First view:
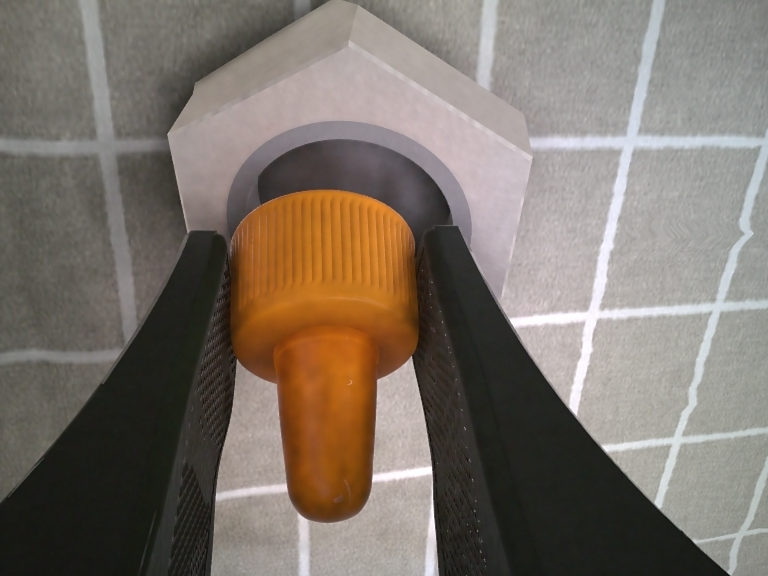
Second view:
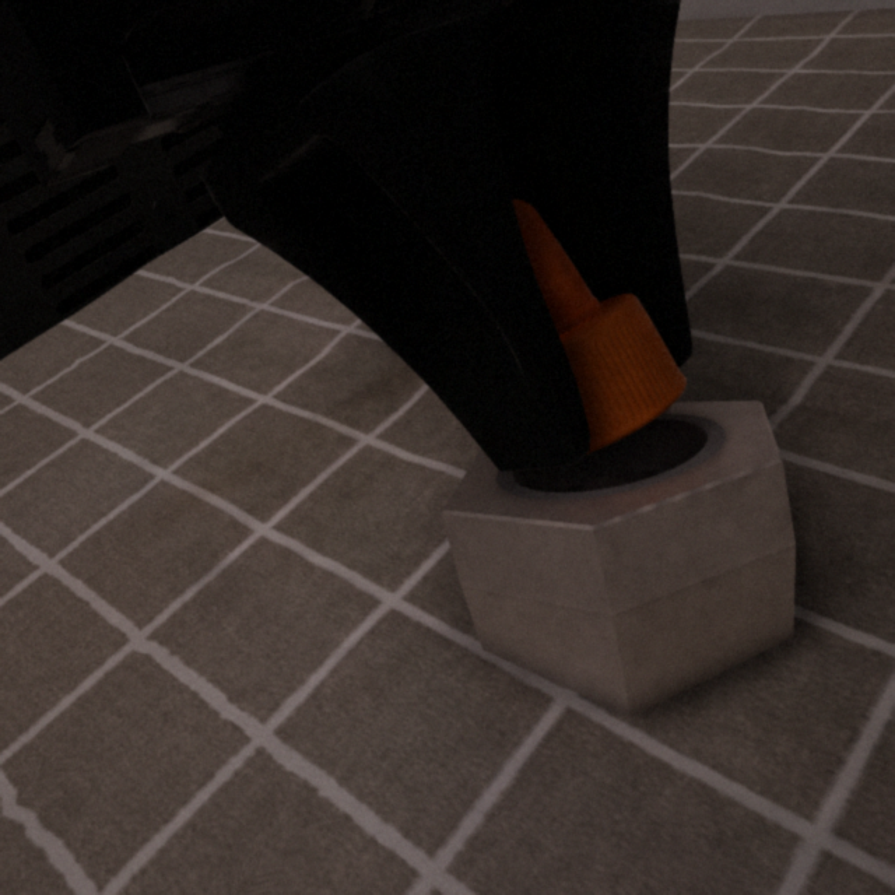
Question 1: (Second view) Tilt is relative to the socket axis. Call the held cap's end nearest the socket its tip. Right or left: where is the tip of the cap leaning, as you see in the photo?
right
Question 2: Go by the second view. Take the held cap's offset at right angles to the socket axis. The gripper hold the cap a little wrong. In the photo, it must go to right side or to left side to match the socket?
Left side
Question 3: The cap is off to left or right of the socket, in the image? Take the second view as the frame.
Right
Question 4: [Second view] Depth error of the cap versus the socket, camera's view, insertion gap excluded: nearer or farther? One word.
farther
